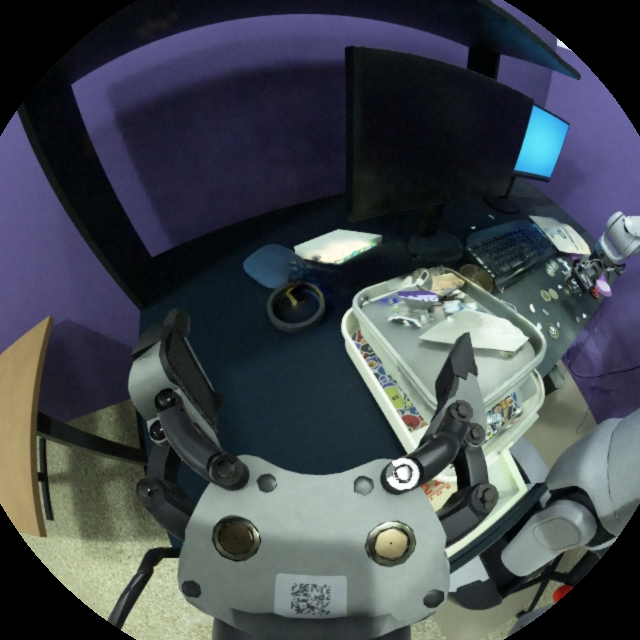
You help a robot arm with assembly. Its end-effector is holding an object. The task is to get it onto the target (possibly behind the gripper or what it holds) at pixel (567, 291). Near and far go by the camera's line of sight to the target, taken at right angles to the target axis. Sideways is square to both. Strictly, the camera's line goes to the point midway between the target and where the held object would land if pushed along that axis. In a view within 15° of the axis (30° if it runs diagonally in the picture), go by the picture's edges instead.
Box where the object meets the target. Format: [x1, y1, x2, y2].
[520, 250, 620, 350]
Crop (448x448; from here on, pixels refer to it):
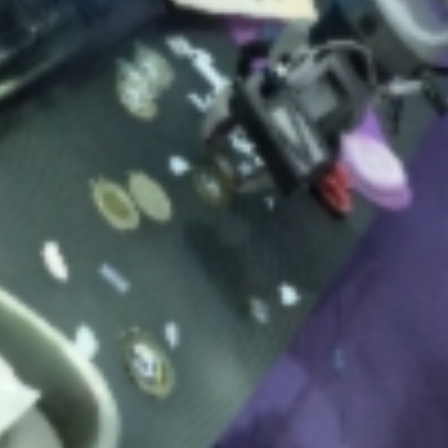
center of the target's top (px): [213, 186]
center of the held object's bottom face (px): [223, 167]
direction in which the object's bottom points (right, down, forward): [0.01, 0.43, 0.90]

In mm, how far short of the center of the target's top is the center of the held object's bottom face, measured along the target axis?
Unclear from this far: probably 0 to 78 mm. A closer look would help.
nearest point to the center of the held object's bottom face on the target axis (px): [219, 179]
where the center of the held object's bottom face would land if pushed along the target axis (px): [217, 174]

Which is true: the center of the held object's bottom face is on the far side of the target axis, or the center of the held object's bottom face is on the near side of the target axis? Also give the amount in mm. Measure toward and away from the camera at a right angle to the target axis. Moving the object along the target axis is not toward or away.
Can't tell exactly from this view: somewhere between 13 mm to the far side and 43 mm to the far side. A closer look or another angle would help.

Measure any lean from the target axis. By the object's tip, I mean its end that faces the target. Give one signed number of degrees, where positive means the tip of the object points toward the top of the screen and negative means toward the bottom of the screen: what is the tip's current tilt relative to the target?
8
